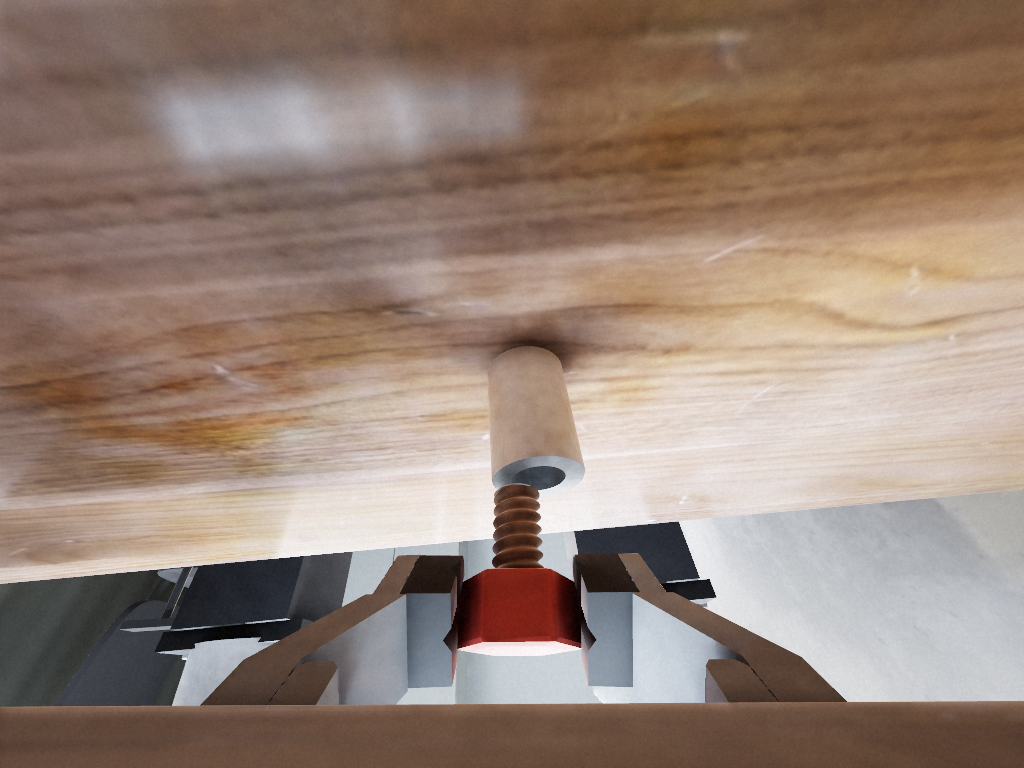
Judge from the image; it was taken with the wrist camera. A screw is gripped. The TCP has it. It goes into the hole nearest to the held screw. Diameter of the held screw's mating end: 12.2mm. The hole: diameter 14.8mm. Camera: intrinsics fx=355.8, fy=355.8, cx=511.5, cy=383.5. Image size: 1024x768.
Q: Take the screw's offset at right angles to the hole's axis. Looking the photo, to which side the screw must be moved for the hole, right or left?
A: Right
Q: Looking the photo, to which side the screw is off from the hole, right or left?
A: Left
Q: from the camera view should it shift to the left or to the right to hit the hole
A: to the right
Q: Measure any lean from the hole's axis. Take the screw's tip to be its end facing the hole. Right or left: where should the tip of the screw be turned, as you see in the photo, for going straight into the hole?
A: left
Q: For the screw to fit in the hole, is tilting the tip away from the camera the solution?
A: No
